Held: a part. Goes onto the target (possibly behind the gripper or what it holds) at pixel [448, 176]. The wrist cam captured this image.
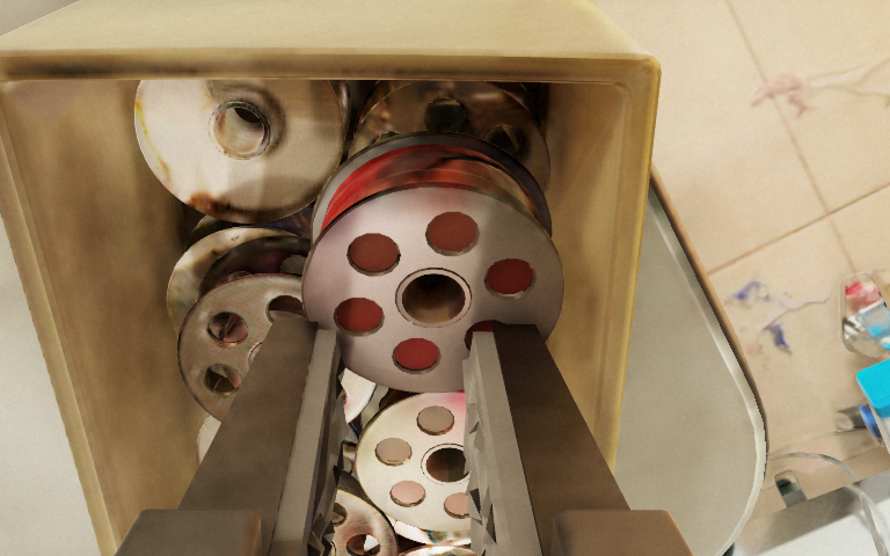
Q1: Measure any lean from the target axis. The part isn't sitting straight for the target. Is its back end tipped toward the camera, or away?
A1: Away

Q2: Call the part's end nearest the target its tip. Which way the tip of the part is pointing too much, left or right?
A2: It points too much to the left.

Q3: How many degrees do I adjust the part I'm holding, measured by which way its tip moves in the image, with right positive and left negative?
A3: 2°

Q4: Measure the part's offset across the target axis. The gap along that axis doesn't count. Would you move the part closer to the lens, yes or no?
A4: No

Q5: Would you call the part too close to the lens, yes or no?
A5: Yes

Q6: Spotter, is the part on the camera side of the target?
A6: Yes

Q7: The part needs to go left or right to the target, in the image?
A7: Right

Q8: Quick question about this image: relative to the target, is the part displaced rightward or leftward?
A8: It's displaced leftward.
